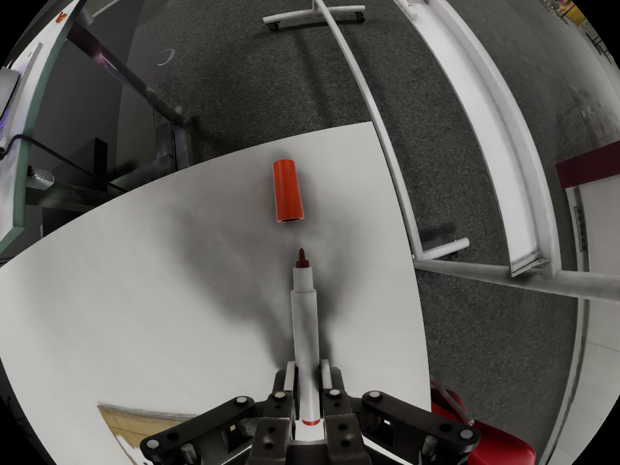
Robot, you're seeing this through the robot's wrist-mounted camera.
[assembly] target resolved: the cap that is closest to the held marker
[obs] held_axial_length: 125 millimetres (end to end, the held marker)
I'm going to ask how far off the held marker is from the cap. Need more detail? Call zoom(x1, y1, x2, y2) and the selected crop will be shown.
zoom(260, 210, 360, 310)
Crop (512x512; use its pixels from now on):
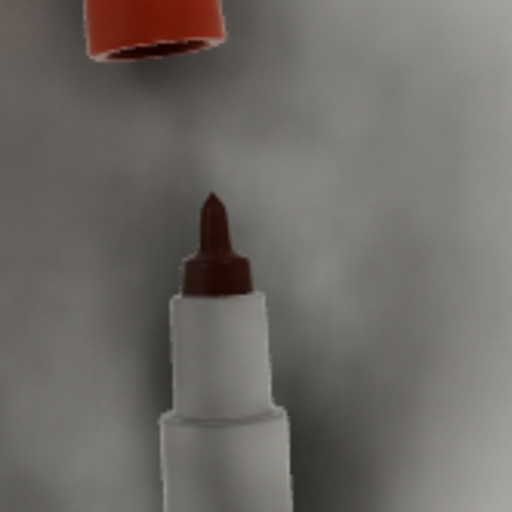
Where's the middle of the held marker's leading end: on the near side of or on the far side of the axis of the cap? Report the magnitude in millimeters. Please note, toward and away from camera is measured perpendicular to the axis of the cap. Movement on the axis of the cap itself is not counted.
Hard to tell from this view: somewhere between 2.0 mm to the near side and 11.0 mm to the far side. I'd look again from closer, or from another side.
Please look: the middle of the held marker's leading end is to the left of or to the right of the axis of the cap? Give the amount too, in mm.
right, 4.2 mm
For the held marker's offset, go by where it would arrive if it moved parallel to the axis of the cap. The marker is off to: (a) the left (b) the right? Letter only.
b
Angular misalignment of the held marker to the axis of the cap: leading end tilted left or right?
right
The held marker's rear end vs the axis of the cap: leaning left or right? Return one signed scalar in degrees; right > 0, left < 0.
-5
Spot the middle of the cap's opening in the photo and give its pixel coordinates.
(157, 50)
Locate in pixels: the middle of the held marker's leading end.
(212, 190)
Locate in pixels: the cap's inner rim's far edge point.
(159, 56)
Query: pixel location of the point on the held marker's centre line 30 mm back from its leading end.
(225, 445)
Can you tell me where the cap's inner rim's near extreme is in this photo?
(156, 44)
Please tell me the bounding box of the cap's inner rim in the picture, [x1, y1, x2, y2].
[107, 41, 208, 59]
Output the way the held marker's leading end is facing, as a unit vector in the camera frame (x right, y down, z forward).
[-0.05, -1.00, 0.06]
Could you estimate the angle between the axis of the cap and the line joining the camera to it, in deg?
83 deg
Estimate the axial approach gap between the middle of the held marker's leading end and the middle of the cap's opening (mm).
17.0 mm
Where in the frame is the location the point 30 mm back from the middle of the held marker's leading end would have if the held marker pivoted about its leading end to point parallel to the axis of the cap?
(247, 443)
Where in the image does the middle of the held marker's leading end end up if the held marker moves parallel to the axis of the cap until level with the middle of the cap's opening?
(192, 45)
